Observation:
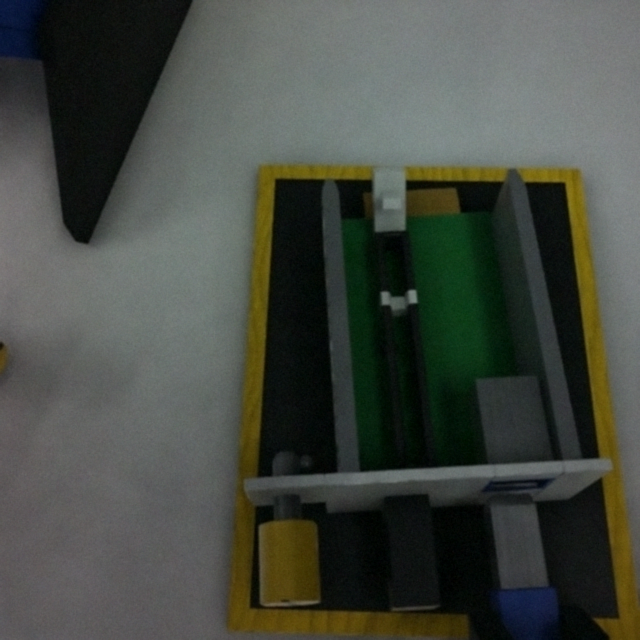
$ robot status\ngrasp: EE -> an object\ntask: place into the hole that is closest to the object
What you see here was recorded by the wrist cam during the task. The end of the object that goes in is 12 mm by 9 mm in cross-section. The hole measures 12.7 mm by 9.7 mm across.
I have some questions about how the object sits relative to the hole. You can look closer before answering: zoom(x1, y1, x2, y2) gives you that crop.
zoom(360, 360, 640, 640)
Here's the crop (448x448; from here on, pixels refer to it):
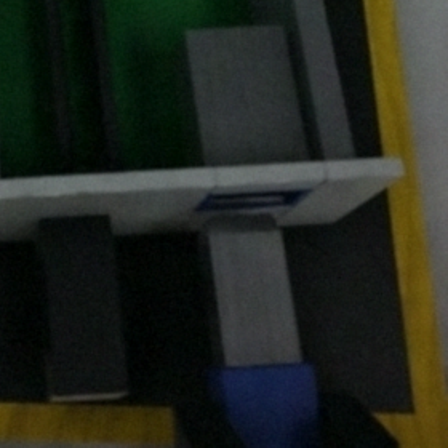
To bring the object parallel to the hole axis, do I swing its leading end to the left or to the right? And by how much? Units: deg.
Left, 1°
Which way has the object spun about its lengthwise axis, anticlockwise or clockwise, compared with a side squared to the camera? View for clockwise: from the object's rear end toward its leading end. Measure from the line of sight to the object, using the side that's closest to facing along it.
Clockwise
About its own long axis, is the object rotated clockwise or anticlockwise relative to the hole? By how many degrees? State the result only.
Anticlockwise, 1°
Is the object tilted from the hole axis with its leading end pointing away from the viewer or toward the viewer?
Toward
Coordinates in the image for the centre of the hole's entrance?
(252, 200)
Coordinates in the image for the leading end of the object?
(235, 217)
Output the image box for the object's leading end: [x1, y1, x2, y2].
[198, 212, 274, 222]
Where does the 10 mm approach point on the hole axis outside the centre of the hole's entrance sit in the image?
(263, 262)
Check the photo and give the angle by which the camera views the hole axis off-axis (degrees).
79°
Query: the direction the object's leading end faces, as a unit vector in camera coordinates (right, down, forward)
[-0.06, -0.93, 0.36]
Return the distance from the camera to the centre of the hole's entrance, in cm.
20.2 cm
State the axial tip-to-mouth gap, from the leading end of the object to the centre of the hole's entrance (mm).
2.4 mm
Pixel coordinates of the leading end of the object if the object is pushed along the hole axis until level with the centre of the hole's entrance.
(233, 202)
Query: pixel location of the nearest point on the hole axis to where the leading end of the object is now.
(254, 214)
